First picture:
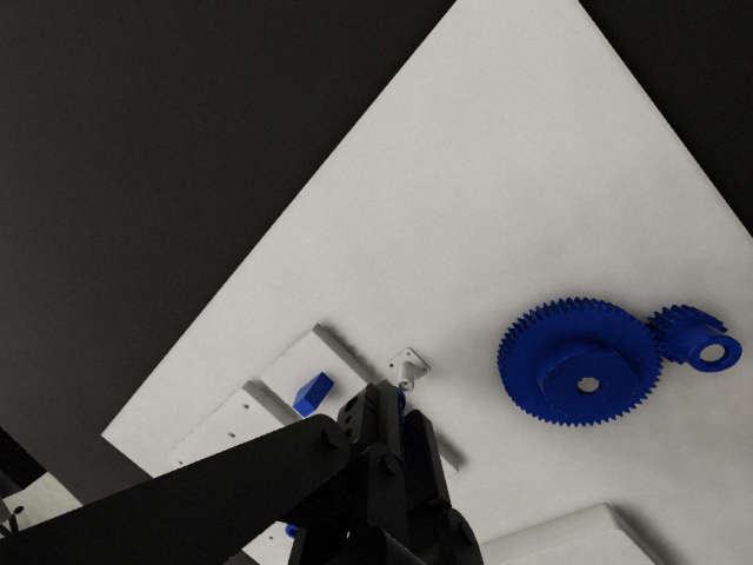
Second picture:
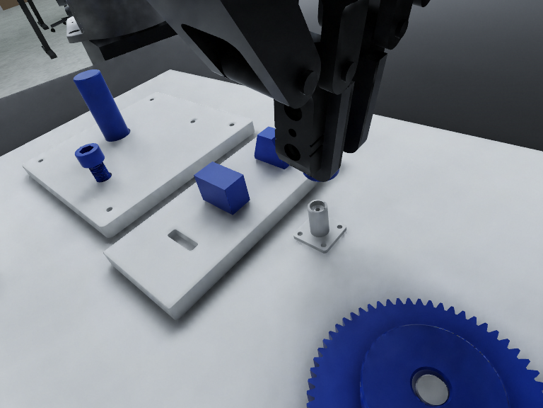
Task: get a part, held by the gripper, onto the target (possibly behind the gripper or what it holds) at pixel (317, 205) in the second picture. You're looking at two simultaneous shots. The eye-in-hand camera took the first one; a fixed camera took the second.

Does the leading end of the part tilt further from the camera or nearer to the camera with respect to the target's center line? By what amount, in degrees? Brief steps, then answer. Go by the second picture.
Leading end at [320, 170]
10 mm back along its center line: [320, 150]
If it were straight, that would be at [318, 149]
The difference has a component of 1.1 px nearer to the camera
At about 1.49 px/mm, that's 1.1 / 1.49 = 0.7 mm
Its rear end leans asin(0.7 / 10) = 4° that way, so its leading end points further from the camera
Answer: 4° further
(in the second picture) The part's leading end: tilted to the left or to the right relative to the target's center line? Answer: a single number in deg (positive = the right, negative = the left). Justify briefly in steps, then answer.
Leading end at [320, 170]
10 mm back along its center line: [320, 150]
If it were straight, that would be at [318, 149]
The difference has a component of 1.5 px to the right
At about 2.67 px/mm, that's 1.5 / 2.67 = 0.6 mm
Its rear end leans asin(0.6 / 10) = 3° that way, so its leading end points to the left
Answer: -3
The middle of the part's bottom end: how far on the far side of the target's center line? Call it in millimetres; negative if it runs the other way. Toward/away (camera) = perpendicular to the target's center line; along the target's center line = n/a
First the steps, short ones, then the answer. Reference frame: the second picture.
The second picture: leading end at [320, 170], target at [317, 205]
The first picture: leading end at [389, 398], target at [405, 386]
Let g be the gap along the axis, d the offset away from the second picture's camera, and s the offset to the right in the second picture
s ≈ 2.7 mm
In the second picture it looks 13.9 mm out along the axis: 0.73 g + 0.68 d - 0.01 s = 13.9
In the first picture it looks -6.1 mm across the axis (right is positive): -1.0 d + 0.04 s = -6.1
Solving: g = 13.3 mm, d = 6.2 mm
Answer: 6.2
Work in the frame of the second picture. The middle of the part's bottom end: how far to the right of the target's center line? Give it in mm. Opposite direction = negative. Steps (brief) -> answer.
Leading end at [320, 170], target at [317, 205]
Gap along the axis ≈ 13.2 mm
Pushed straight on, it lands at [322, 195]
Its miss has a component of 6.6 px to the right
Scale that way ≈ 2.42 px/mm
Offset = 6.6 / 2.42 = 2.7 mm
Answer: 2.7
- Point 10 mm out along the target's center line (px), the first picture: [403, 401]
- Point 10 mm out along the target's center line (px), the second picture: [315, 187]
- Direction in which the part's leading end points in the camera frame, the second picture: [0.11, 0.68, 0.72]
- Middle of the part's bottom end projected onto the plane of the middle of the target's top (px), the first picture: [393, 378]
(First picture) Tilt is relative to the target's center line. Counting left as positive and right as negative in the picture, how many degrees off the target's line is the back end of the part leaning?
-4°
